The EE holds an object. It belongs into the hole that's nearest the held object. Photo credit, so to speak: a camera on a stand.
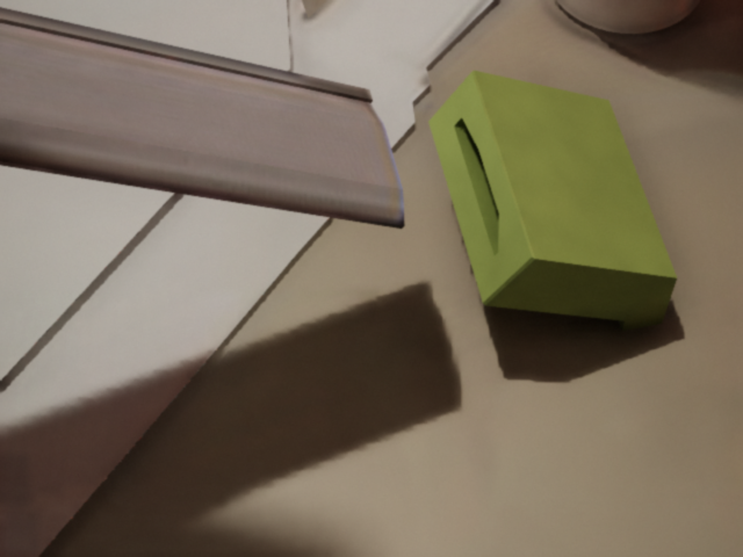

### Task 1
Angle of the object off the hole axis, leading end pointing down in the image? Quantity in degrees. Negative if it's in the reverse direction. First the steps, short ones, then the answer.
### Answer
Leading end at (387, 155)
50 mm back along its center line: (142, 108)
If it were straight, that would be at (138, 112)
The difference has a component of 4.5 px up in the image
At about 6.03 px/mm, that's 4.5 / 6.03 = 0.7 mm
Its back end leans asin(0.7 / 50) = 1° that way, so its leading end points down in the image
=> 1

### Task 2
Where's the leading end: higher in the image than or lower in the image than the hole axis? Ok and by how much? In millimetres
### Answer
higher, 2.1 mm

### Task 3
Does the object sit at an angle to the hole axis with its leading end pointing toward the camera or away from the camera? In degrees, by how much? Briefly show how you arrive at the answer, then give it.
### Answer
If it were straight, the object would be seen about 58° from end-on
It's seen about 56° from end-on
Its back end leans 58 - 56 = 2° toward the camera, so its leading end points away from the camera
=> away, 2°

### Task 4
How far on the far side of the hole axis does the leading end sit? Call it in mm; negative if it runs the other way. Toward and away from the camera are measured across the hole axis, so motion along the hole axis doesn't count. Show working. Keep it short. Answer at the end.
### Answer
Leading end at (387, 155), hole at (480, 182)
Gap along the axis ≈ 29.1 mm
Pushed straight in, it lands at (510, 176)
Its miss has a component of 29.3 px toward the camera
Scale that way ≈ 3.0 px/mm
Offset = 29.3 / 3.0 = 9.8 mm
=> -9.8
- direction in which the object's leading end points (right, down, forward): [0.82, 0.11, 0.56]
